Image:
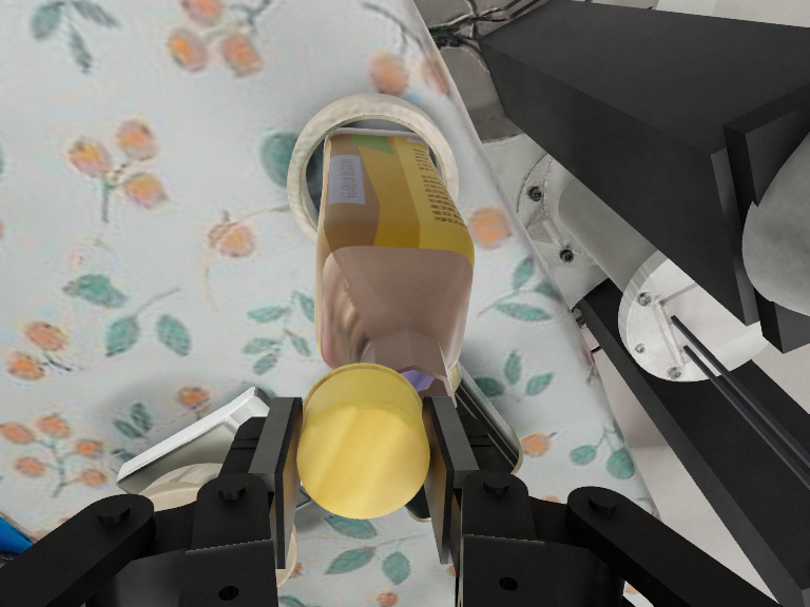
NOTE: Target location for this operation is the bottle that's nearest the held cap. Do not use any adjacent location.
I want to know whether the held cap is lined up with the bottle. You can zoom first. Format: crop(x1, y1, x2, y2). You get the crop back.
crop(140, 257, 490, 607)
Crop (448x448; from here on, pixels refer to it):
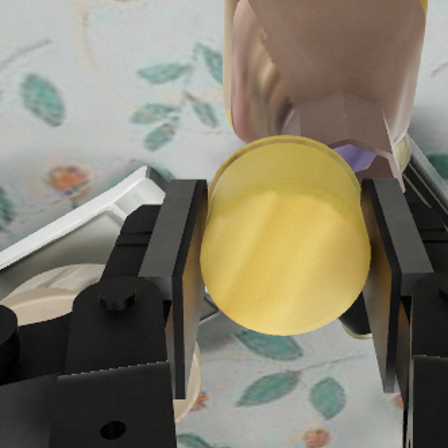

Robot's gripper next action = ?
Swing the held cap's tail end 15 deg away from the camera, pivoting on its leading end. Move the held cap 12.9 mm right and 1.3 mm away from the camera. Then push it straight on.

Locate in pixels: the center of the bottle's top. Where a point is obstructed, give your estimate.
(344, 190)

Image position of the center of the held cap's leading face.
(284, 209)

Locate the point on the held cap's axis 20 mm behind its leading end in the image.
(285, 257)

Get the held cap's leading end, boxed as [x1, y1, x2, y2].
[204, 134, 363, 280]

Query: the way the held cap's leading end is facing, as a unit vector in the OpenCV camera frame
[-0.08, -0.24, 0.97]

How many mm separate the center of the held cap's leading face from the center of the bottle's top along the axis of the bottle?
5.6 mm

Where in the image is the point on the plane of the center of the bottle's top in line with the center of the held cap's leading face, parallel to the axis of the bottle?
(283, 191)

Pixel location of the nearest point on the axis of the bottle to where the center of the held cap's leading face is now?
(346, 207)

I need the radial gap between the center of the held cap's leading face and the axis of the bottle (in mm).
12.9 mm
